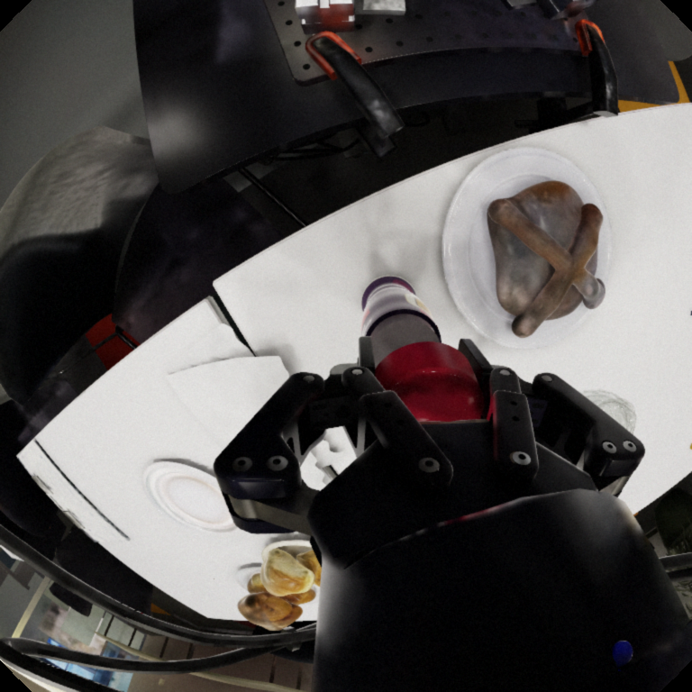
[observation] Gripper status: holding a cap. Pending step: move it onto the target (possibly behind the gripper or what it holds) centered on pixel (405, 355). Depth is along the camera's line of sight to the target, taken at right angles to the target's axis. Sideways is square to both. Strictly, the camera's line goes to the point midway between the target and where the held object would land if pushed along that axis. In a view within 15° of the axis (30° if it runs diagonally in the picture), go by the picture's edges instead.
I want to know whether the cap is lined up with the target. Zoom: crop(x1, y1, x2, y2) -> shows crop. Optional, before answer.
crop(330, 290, 500, 460)
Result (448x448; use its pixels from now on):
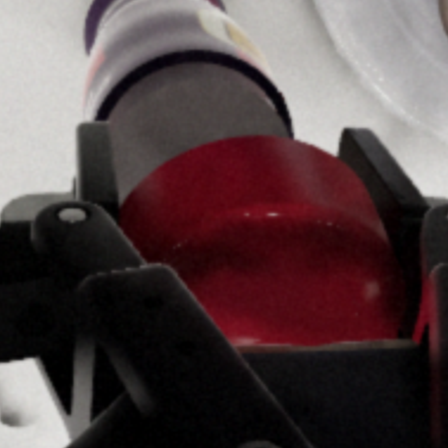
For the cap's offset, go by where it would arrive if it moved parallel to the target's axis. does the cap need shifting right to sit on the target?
no
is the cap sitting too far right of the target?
yes
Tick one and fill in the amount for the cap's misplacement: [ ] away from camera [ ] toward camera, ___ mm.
Away from camera, 1.7 mm
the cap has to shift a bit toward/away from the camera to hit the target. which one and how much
toward, 1.7 mm
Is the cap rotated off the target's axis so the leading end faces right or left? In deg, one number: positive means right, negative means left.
3
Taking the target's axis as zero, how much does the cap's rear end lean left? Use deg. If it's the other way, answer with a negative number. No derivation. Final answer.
3
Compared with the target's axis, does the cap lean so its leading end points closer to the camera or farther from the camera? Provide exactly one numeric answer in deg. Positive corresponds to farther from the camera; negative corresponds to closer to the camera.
-7
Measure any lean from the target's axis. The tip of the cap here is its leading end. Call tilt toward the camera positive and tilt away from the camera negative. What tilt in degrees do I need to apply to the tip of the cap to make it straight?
-7°
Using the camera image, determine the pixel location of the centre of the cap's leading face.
[242, 255]
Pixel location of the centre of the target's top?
[199, 170]
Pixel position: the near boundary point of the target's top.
[170, 83]
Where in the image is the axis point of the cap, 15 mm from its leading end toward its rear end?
[256, 310]
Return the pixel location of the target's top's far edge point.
[224, 250]
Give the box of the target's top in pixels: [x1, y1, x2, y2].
[103, 79, 292, 254]
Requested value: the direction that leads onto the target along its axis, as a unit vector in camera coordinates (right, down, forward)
[0.04, -0.40, 0.92]
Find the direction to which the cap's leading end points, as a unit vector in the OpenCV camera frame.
[0.04, -0.52, 0.86]
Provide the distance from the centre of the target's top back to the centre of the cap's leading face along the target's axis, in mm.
34.6
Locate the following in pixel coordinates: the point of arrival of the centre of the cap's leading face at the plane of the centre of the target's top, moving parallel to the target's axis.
[215, 172]
